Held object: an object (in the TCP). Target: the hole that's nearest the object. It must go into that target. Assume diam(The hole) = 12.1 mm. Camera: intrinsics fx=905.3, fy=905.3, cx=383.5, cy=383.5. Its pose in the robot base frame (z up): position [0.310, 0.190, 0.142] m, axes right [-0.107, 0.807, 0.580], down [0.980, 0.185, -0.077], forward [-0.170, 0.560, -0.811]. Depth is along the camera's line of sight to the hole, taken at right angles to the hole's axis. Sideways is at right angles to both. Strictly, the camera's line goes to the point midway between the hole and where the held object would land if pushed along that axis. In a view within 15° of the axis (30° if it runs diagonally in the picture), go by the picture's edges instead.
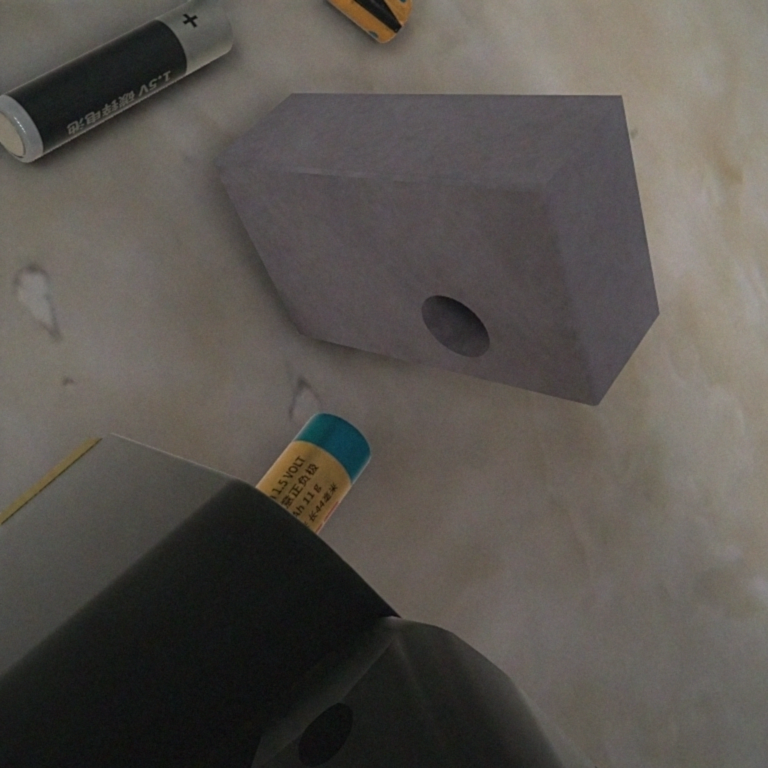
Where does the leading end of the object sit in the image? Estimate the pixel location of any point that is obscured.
[343, 435]
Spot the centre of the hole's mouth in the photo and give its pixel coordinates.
[455, 326]
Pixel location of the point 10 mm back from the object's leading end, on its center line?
[303, 488]
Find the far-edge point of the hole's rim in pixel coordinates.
[440, 343]
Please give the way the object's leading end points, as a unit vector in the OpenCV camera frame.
[0.50, -0.67, 0.55]
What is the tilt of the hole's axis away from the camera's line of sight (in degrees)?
56°
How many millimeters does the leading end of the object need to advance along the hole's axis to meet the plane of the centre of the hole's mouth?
25.0 mm
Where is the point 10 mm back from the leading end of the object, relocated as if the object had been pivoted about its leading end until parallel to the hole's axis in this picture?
[298, 487]
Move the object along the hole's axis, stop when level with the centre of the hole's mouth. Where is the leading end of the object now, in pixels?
[440, 320]
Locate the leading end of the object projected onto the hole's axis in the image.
[358, 443]
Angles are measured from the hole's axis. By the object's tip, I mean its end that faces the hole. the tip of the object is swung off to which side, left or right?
left
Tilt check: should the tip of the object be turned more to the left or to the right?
right
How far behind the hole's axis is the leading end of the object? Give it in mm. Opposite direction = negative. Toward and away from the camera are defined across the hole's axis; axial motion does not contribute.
1.1
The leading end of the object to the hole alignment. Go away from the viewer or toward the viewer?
Toward
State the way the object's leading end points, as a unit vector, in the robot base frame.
[-0.80, 0.59, -0.10]
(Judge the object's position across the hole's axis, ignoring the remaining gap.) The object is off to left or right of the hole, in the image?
Left
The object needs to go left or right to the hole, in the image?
Right
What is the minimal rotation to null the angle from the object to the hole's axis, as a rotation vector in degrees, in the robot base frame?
[4, 5, -1]
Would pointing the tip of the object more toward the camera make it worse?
No
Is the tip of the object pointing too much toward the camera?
No
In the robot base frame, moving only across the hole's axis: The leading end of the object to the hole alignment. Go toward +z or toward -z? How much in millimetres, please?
+z, 1.9 mm
